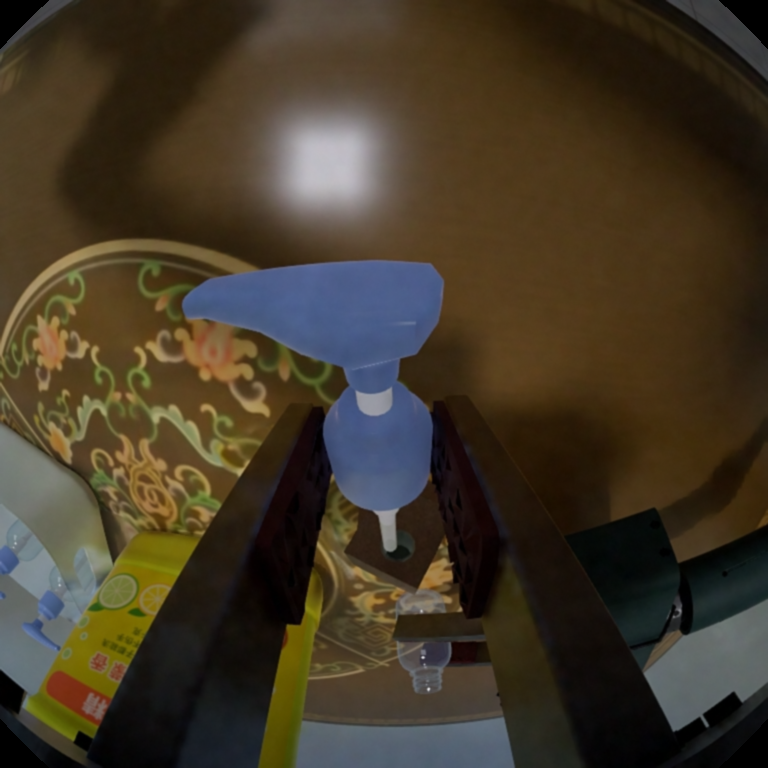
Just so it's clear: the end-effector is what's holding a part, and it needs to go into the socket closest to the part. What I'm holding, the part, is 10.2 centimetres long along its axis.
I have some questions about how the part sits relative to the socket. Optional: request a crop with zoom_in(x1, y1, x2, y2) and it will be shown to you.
zoom_in(340, 500, 440, 600)
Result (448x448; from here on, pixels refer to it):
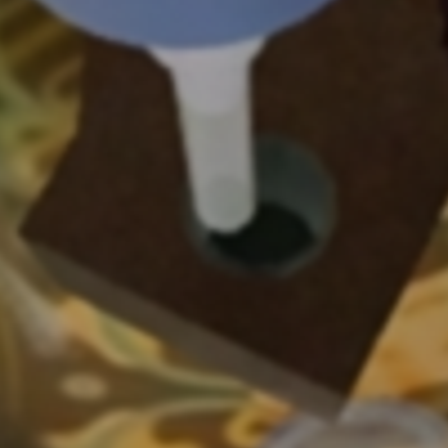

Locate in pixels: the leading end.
(225, 203)

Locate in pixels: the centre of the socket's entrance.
(259, 205)

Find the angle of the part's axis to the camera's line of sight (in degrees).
17 degrees

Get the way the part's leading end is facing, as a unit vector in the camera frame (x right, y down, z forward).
[0.05, 0.68, 0.73]

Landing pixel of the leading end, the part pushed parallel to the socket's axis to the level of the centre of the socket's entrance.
(225, 205)

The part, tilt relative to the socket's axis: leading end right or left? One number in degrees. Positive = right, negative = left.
0

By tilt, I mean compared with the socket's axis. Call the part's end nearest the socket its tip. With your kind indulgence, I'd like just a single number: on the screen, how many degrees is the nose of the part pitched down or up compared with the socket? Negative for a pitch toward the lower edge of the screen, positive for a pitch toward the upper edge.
-5°
